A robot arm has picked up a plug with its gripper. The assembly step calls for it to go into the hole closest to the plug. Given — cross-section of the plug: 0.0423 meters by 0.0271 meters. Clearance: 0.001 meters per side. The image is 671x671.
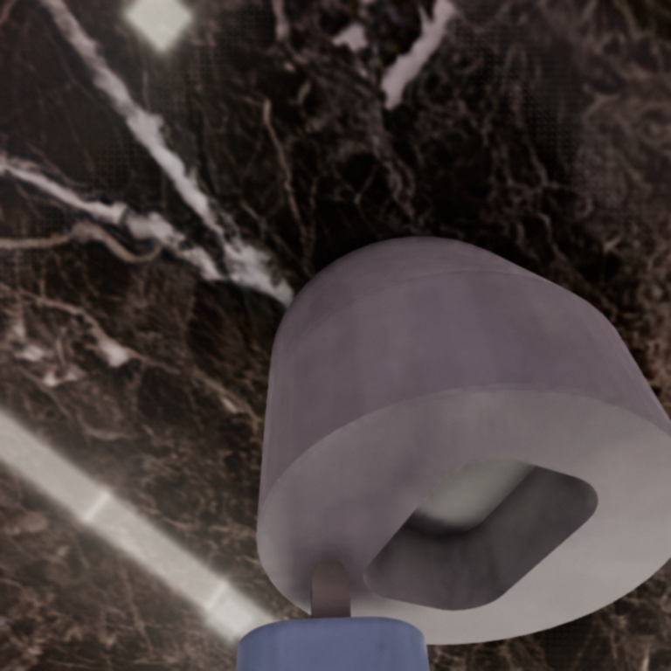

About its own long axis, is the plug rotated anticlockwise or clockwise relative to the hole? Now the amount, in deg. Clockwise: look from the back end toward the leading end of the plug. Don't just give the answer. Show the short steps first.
Across its leading end, its midline runs from (315, 581) to (345, 580)
Matched to the hole, that would run from (316, 578) to (343, 583)
So it's rolled about 25° anticlockwise
So: 25 degrees anticlockwise
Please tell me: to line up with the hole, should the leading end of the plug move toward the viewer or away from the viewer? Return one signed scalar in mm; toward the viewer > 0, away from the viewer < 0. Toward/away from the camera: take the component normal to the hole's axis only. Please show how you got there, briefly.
Leading end at (330, 580), hole at (474, 544)
Gap along the axis ≈ 3.3 mm
Pushed straight in, it lands at (329, 563)
Its miss has a component of 5.3 px away from the viewer
Scale that way ≈ 3.11 px/mm
Offset = 5.3 / 3.11 = 1.7 mm
So: 1.7
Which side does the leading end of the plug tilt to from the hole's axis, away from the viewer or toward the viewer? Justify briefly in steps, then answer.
If it were straight, the plug would be seen about 60° from end-on
It's seen about 63° from end-on
Its back end leans 63 - 60 = 3° away from the viewer, so its leading end points toward the viewer
So: Toward
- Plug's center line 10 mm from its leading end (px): (331, 638)
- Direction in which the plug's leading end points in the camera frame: [-0.04, -0.66, 0.75]
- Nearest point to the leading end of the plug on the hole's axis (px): (477, 561)
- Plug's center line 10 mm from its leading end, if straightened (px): (331, 637)
